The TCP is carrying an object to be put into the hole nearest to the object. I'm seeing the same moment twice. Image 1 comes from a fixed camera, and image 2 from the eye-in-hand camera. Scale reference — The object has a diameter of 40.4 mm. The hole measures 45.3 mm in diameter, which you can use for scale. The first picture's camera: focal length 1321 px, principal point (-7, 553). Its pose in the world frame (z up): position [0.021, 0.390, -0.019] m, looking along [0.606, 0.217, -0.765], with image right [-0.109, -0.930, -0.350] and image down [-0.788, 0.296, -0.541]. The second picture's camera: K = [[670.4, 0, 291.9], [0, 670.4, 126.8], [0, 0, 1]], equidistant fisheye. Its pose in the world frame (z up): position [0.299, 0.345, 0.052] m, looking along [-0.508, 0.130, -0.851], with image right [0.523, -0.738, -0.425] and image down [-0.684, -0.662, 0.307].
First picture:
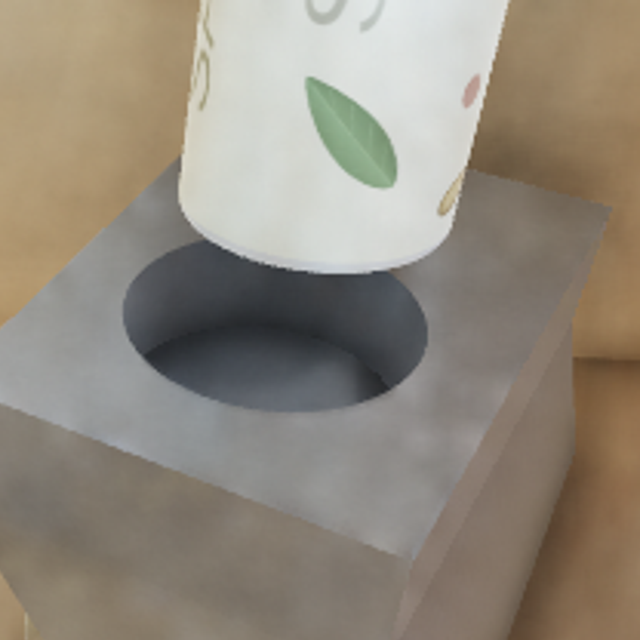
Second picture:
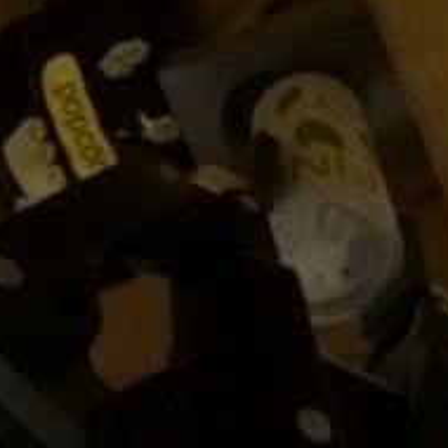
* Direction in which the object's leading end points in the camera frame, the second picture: [-0.02, -0.38, 0.93]
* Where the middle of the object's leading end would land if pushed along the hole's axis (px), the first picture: (301, 270)
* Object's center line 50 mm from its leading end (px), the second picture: (314, 185)
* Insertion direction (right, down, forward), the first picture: [0.02, 0.70, 0.72]
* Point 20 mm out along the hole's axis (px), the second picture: (271, 148)
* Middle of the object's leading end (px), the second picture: (307, 123)
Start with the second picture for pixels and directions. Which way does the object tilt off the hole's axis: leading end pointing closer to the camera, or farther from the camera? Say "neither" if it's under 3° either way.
Farther
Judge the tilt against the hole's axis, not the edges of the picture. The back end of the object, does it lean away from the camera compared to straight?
No
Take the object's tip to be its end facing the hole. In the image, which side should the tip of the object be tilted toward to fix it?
Right
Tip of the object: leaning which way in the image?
Left
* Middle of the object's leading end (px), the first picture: (310, 216)
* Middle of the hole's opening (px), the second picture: (277, 124)
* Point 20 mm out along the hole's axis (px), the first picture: (292, 197)
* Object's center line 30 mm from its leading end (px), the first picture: (348, 11)
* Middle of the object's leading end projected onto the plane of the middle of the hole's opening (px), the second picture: (309, 112)
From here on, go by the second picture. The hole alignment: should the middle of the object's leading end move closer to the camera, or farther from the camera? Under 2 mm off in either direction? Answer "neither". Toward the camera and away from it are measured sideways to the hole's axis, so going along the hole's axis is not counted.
Farther
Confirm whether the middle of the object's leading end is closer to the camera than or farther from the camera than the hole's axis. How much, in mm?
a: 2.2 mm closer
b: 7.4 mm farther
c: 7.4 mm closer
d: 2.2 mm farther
c
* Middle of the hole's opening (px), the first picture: (273, 316)
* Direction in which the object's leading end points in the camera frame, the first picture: [-0.02, 0.77, 0.63]
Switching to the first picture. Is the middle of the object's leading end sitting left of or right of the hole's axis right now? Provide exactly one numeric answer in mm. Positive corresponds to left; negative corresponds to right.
-3.0
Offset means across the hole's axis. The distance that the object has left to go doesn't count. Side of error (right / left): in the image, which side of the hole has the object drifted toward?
Right
